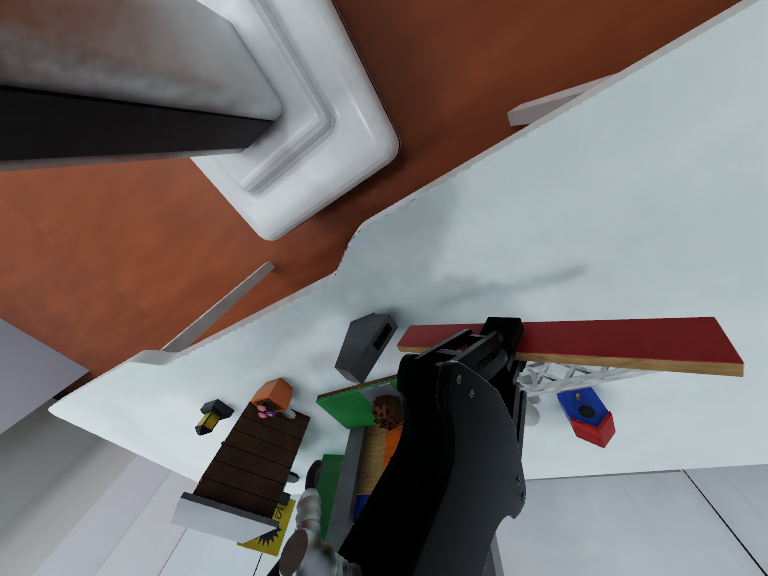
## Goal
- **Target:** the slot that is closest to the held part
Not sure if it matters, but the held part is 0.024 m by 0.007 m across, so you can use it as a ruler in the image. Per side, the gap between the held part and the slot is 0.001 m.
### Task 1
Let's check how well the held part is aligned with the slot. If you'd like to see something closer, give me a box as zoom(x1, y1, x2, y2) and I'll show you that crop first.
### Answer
zoom(350, 290, 460, 400)
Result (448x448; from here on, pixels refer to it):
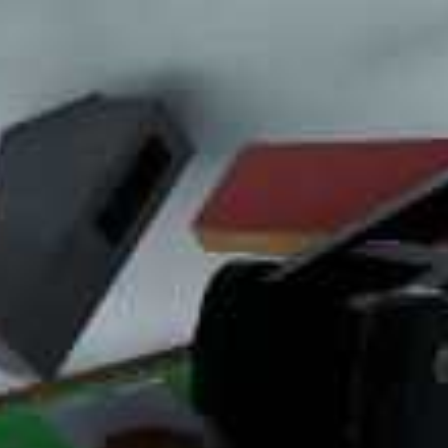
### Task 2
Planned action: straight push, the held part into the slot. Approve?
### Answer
Not yet. Tilt the held part's tail end 3° down in the image, pivoting on its leading end. Roll it 6° counterclockwise, as seen from its tail end. Then slide it straight in.
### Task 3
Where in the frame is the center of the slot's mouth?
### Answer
(134, 188)
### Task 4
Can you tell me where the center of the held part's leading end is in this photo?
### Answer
(223, 196)
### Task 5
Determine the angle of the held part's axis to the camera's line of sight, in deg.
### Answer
51
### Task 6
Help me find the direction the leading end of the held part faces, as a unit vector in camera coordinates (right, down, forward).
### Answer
[-0.71, 0.14, 0.69]
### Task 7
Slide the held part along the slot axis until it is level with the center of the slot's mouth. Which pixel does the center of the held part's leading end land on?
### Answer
(134, 187)
